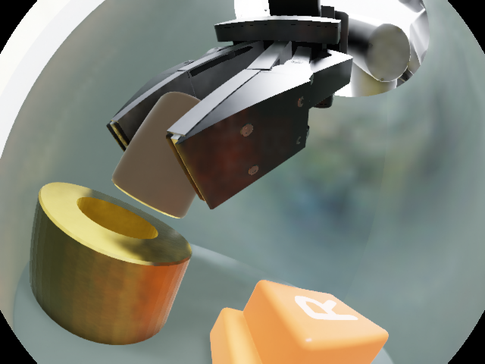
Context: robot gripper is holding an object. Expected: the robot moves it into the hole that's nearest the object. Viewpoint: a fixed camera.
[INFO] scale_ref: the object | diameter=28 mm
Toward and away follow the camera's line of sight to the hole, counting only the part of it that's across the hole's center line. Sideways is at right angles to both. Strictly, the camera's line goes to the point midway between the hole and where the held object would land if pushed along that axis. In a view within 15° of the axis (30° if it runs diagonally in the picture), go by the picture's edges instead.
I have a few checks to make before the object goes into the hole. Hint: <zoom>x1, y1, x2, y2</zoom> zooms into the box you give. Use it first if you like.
<zoom>10, 90, 240, 320</zoom>
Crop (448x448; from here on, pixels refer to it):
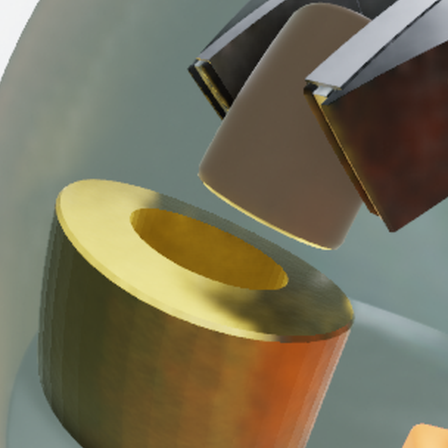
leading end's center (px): (265, 215)
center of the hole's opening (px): (209, 246)
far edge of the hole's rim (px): (219, 229)
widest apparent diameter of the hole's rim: 171 px
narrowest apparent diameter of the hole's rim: 50 px
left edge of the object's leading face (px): (195, 176)
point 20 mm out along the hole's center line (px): (255, 132)
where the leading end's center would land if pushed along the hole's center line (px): (249, 259)

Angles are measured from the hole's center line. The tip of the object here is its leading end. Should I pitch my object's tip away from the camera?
Yes.

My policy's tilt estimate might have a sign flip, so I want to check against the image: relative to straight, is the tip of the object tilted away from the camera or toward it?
The tip is tilted toward the camera.

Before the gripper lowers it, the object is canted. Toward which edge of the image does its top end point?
Right

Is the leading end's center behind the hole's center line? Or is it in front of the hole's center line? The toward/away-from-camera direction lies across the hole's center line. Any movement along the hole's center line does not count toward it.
behind

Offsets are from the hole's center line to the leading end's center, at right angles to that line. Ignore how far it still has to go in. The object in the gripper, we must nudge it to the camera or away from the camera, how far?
To the camera, 2.0 mm.
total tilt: 5°
